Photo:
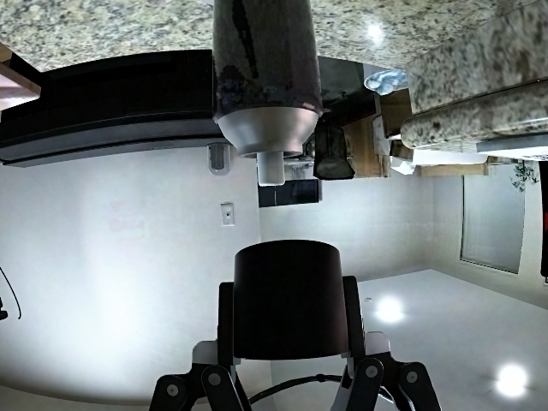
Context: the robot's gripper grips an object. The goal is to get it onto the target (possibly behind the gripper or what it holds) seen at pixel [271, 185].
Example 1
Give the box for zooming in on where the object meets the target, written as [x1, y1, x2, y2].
[180, 130, 420, 370]
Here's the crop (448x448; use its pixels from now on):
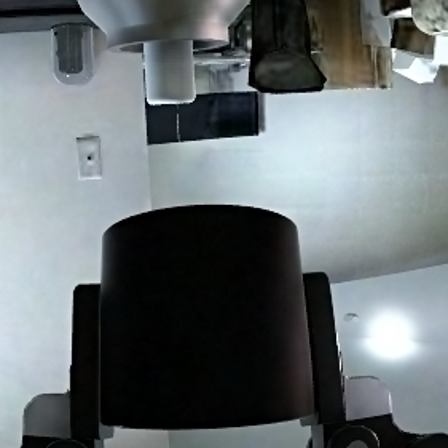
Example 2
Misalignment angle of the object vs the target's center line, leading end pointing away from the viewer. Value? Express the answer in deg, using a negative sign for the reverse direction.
34
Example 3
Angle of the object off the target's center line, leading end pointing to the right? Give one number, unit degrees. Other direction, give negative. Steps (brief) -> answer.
Leading end at (199, 241)
30 mm back along its center line: (204, 355)
If it were straight, that would be at (204, 342)
The difference has a component of 1.9 px to the left
At about 3.82 px/mm, that's 1.9 / 3.82 = 0.5 mm
Its tail end leans asin(0.5 / 30) = 1° that way, so its leading end points to the right
Answer: 1
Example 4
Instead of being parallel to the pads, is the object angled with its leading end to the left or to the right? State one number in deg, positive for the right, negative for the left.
1
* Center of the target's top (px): (171, 103)
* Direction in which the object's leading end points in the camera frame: [-0.02, -0.87, 0.49]
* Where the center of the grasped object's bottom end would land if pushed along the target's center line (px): (192, 102)
